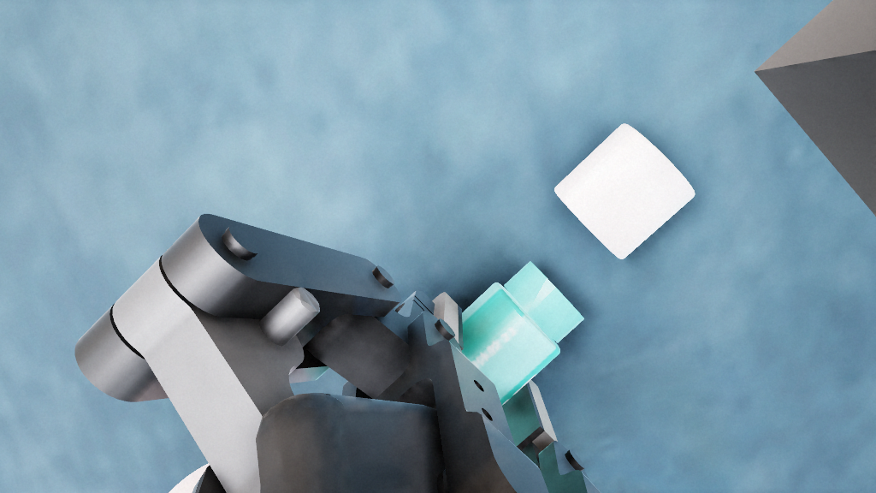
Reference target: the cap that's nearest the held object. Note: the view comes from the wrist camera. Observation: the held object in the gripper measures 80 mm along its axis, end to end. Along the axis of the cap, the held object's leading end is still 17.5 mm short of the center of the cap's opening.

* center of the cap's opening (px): (586, 224)
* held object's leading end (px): (557, 289)
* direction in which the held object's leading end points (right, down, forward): [0.72, -0.69, -0.08]
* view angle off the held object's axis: 89°
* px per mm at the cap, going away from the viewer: 0.2
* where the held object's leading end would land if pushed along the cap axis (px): (606, 245)

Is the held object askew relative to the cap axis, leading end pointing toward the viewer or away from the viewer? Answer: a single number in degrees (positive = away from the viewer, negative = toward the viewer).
9

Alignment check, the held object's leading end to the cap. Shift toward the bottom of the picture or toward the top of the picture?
up

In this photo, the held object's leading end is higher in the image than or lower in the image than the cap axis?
lower

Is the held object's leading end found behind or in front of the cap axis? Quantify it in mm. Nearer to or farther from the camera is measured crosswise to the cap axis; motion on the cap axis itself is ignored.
Hard to tell from this view: probably between 20.0 mm in front and 3.0 mm behind. A closer look or another angle would help.
